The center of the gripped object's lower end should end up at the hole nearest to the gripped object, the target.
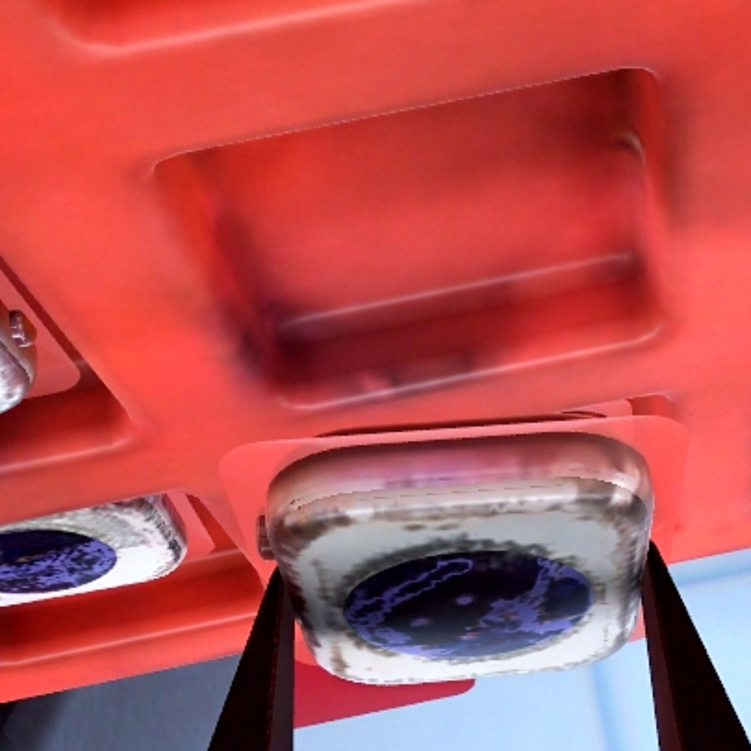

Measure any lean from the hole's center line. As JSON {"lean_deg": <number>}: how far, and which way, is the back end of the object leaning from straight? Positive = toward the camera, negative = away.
{"lean_deg": 6}
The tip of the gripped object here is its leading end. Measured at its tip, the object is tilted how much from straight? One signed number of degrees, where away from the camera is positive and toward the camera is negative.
+6°
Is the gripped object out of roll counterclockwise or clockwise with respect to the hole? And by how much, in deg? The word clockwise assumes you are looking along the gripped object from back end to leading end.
6° clockwise
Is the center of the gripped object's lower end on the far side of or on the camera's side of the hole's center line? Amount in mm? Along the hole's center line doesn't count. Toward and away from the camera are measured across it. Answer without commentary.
0.2 mm to the far side
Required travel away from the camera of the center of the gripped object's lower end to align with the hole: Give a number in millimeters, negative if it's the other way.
-0.2
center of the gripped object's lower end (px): (465, 524)
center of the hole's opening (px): (442, 264)
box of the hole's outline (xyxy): [121, 56, 675, 418]
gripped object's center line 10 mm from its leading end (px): (469, 608)
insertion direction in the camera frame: [-0.19, -0.85, 0.49]
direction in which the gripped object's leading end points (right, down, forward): [-0.09, -0.81, 0.59]
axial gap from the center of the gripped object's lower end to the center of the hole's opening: 34.0 mm
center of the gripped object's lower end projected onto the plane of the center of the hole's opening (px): (421, 269)
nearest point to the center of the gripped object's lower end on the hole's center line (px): (488, 519)
